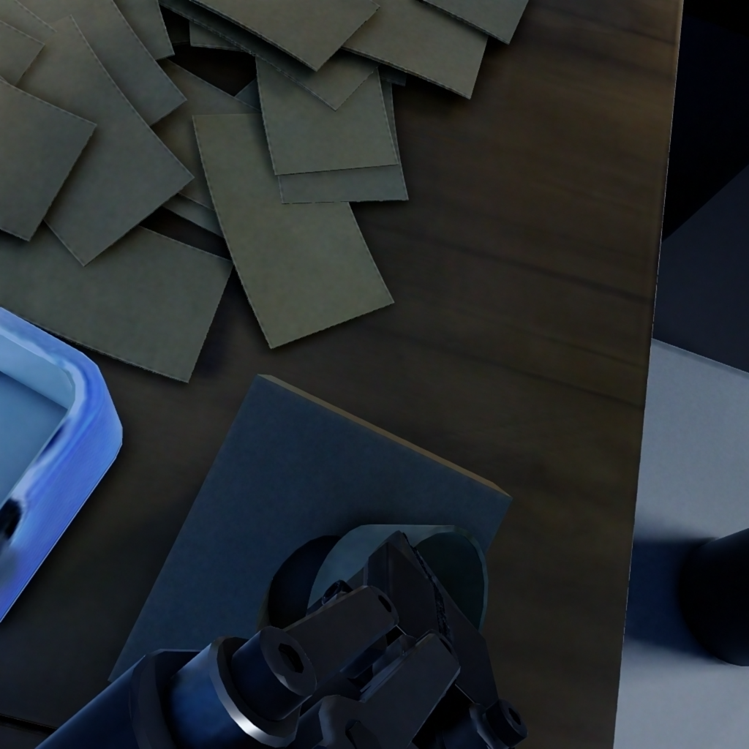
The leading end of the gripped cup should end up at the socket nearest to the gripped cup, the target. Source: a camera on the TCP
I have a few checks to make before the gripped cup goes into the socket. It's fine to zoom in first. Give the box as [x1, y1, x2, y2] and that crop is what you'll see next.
[220, 410, 530, 720]
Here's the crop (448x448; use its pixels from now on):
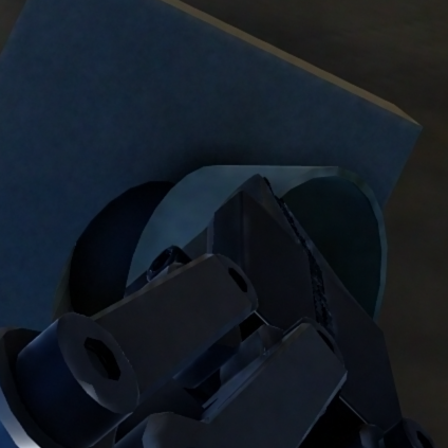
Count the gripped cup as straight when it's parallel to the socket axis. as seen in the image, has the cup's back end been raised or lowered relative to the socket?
it's been raised.
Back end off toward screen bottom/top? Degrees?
Toward screen top, 4°
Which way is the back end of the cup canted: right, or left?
It's canted right.
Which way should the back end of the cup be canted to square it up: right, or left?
It should be canted left.
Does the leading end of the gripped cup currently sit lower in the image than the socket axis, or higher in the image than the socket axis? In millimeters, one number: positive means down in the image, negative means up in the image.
-7
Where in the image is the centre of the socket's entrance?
[128, 283]
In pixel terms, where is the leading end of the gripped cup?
[188, 261]
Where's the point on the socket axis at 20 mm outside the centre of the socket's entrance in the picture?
[121, 314]
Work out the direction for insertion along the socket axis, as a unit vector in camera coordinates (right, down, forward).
[-0.01, 0.01, 1.00]
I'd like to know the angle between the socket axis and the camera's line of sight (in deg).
15
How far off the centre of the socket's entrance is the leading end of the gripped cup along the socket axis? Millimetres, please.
11 mm
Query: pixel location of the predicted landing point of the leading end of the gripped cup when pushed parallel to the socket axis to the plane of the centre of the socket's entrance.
[189, 246]
